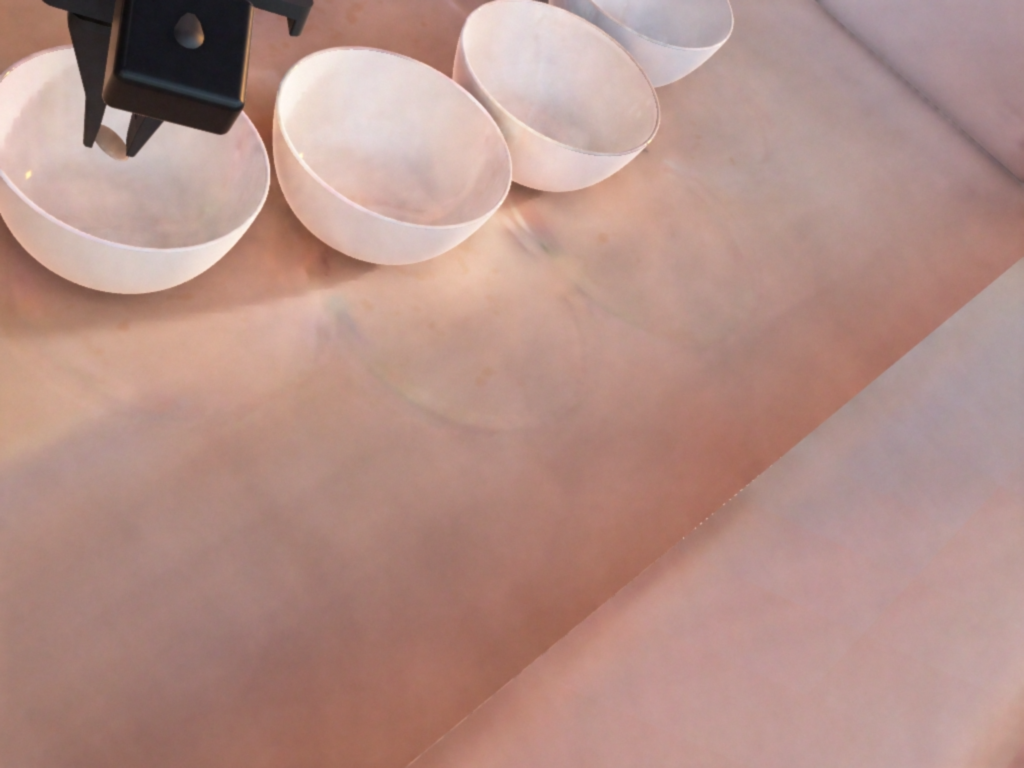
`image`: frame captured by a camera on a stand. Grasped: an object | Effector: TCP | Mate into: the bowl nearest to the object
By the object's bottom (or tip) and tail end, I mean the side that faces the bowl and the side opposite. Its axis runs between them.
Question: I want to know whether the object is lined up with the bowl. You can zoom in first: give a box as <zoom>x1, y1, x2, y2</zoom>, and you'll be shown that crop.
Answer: <zoom>0, 0, 450, 450</zoom>
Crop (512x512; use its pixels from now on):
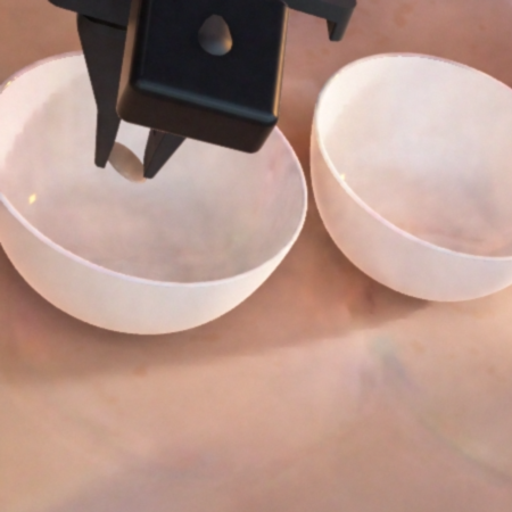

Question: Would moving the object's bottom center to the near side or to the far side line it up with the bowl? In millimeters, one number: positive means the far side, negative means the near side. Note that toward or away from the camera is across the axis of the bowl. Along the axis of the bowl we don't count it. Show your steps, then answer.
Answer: Bottom at (124, 164), bowl at (150, 163)
Gap along the axis ≈ 3.3 mm
Pushed straight in, it lands at (122, 170)
Its miss has a component of 15.6 px to the near side
Scale that way ≈ 1.88 px/mm
Offset = 15.6 / 1.88 = 8.3 mm
=> 8.3

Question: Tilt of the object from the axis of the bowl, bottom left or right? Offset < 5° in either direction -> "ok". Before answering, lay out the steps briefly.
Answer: Bottom at (124, 164)
10 mm back along its center line: (132, 145)
If it were straight, that would be at (129, 144)
The difference has a component of 3.4 px right
At about 2.95 px/mm, that's 3.4 / 2.95 = 1.2 mm
Its tail end leans asin(1.2 / 10) = 7° that way, so its bottom points left
=> Left
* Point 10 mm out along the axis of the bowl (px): (156, 143)
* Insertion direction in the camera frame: [-0.40, 0.58, 0.71]
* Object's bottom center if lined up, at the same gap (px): (152, 156)
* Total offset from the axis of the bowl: 12.0 mm
